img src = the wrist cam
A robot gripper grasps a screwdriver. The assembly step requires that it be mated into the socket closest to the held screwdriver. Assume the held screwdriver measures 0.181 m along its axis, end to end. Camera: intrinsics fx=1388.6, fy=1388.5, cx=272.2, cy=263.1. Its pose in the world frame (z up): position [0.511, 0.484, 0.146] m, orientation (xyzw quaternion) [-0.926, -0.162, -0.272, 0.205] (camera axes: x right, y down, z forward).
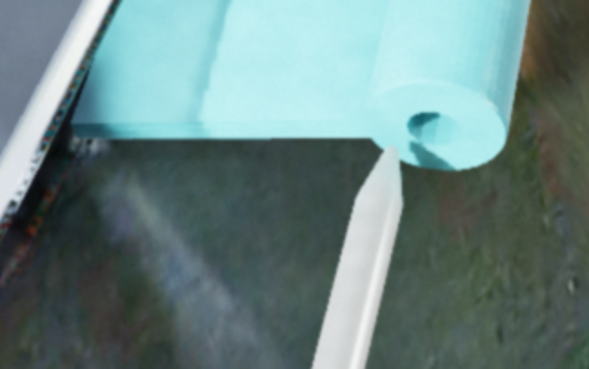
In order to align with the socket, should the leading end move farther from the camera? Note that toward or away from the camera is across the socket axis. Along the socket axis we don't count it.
no

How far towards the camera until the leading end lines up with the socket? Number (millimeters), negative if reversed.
+1.5

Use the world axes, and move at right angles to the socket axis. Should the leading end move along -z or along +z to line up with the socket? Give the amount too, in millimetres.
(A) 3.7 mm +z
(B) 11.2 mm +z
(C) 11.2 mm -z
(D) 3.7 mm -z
A

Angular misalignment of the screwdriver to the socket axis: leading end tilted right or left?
right

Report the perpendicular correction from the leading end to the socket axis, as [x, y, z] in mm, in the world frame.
[2.8, -0.1, 3.7]

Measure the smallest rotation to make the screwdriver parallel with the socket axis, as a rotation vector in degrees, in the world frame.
[2, 0, 3]

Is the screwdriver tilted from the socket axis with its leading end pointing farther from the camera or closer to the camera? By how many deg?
3 degrees farther

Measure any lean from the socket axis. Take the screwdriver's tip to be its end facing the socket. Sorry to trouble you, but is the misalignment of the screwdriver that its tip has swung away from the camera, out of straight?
Yes

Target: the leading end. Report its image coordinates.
(392, 149)

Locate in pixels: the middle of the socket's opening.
(434, 128)

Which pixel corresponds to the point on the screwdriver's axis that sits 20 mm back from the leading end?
(357, 285)

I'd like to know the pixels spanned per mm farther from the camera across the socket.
4.9

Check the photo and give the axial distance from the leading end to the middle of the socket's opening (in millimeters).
3.2

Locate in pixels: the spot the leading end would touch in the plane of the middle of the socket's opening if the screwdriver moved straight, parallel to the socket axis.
(397, 128)

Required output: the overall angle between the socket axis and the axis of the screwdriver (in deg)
4
